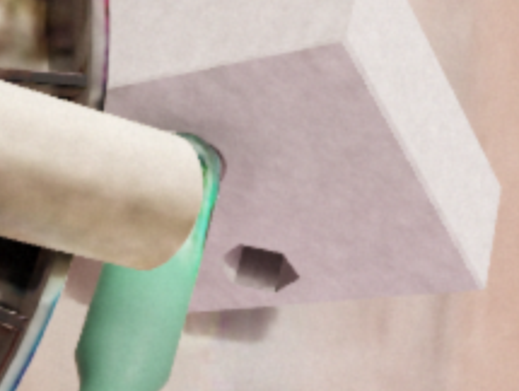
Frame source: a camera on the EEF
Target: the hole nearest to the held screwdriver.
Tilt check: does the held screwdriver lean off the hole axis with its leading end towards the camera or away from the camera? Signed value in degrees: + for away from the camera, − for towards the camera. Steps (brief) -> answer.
If it were straight, the held screwdriver would be seen about 53° from end-on
It's seen about 49° from end-on
Its tail end leans 53 - 49 = 4° towards the camera, so its leading end points away from the camera
=> +4
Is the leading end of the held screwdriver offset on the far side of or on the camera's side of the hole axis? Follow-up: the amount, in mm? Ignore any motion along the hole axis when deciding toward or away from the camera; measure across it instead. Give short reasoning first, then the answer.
Leading end at (184, 150), hole at (180, 161)
Gap along the axis ≈ 2.1 mm
Pushed straight in, it lands at (187, 141)
Its miss has a component of 20.7 px towards the camera
Scale that way ≈ 3.38 px/mm
Offset = 20.7 / 3.38 = 6.1 mm
=> 6.1 mm to the camera's side
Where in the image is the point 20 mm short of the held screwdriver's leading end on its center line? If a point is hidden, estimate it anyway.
(159, 236)
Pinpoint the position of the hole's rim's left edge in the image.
(135, 149)
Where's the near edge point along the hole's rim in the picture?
(188, 133)
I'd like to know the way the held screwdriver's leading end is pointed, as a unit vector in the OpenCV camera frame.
[0.31, -0.80, 0.51]
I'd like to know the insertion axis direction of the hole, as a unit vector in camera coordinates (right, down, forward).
[0.32, -0.83, 0.46]
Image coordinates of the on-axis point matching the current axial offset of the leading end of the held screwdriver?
(178, 170)
